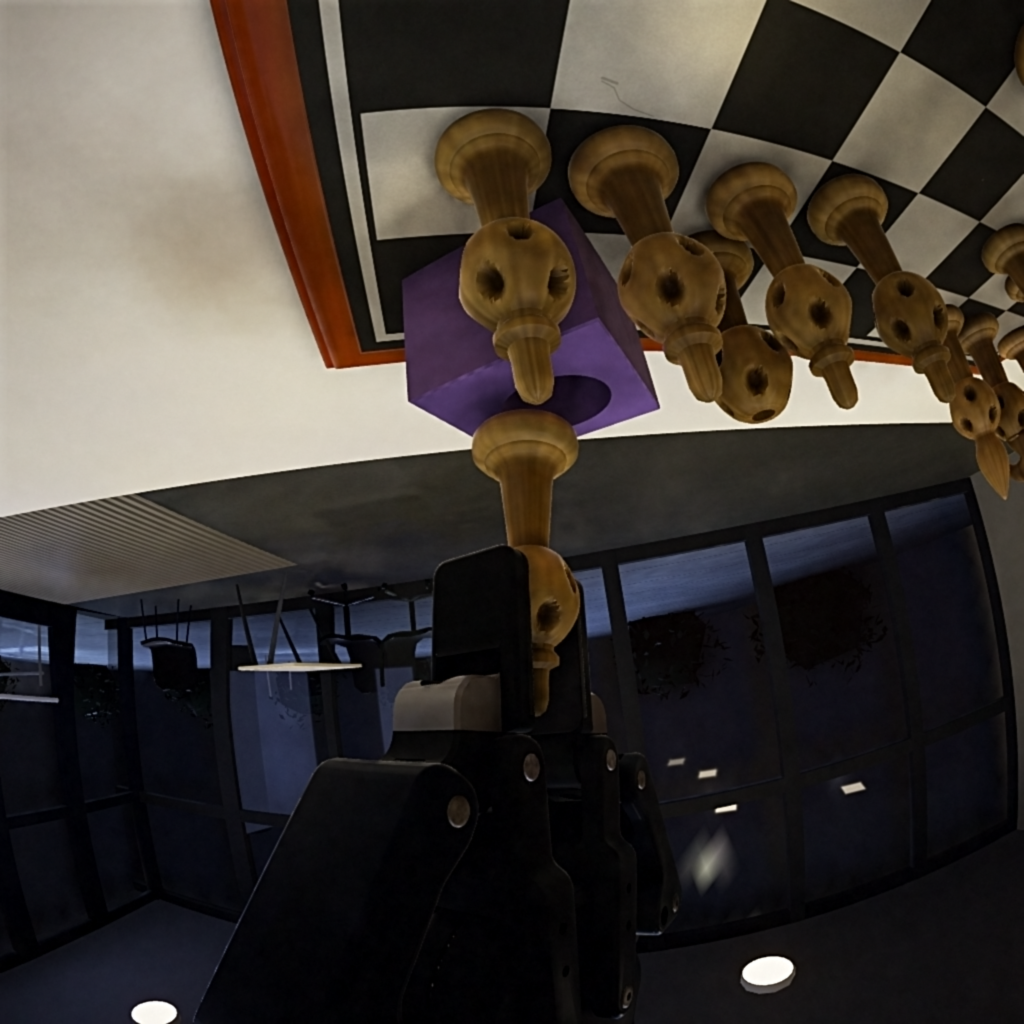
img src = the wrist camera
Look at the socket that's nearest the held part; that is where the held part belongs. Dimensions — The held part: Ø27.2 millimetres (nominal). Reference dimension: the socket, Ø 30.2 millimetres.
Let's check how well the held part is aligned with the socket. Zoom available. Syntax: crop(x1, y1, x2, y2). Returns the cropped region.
crop(320, 310, 730, 720)
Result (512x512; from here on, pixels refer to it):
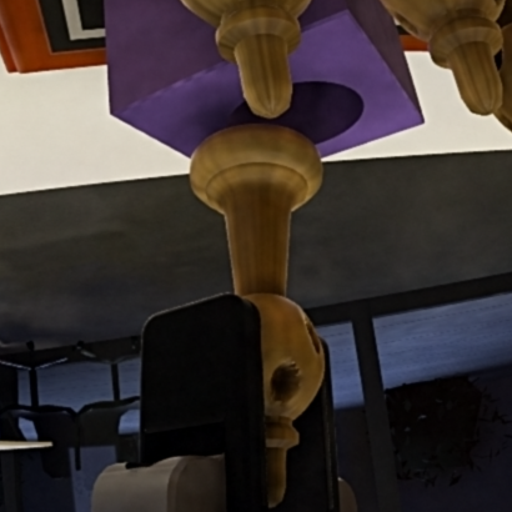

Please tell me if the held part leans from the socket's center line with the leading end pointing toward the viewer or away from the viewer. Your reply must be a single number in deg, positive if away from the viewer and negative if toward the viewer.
+9
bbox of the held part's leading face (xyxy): [190, 121, 320, 194]
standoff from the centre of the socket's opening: 10 mm
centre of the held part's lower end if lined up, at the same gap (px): x=303, y=158
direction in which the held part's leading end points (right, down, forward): [-0.02, -0.90, 0.44]

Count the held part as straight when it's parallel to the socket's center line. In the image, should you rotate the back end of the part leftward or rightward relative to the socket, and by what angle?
Rightward, 6°

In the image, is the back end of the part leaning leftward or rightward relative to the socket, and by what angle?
Leftward, 6°
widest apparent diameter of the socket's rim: 139 px
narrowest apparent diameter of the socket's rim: 65 px
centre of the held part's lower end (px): x=255, y=160

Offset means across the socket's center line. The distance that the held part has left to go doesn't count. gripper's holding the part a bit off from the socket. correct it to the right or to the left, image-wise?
to the right

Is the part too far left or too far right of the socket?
left
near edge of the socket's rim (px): x=291, y=83

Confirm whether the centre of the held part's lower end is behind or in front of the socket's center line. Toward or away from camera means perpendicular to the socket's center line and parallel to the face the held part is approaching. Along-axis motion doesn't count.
in front

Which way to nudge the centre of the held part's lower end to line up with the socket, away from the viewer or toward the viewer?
away
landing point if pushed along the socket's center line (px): x=248, y=120
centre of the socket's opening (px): x=295, y=118
